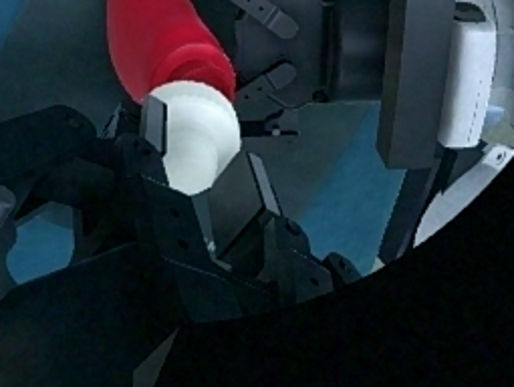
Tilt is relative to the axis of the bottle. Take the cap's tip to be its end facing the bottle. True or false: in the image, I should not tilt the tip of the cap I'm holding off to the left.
False
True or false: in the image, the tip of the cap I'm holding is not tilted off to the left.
True
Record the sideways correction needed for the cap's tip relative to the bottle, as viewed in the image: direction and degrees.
Left, 14.9°
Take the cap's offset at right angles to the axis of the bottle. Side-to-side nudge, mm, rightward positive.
20.3 mm
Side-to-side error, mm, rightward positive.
-20.3 mm
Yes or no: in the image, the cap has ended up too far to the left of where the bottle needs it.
Yes
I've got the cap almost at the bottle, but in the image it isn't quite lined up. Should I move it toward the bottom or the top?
bottom
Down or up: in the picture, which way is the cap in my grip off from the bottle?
up
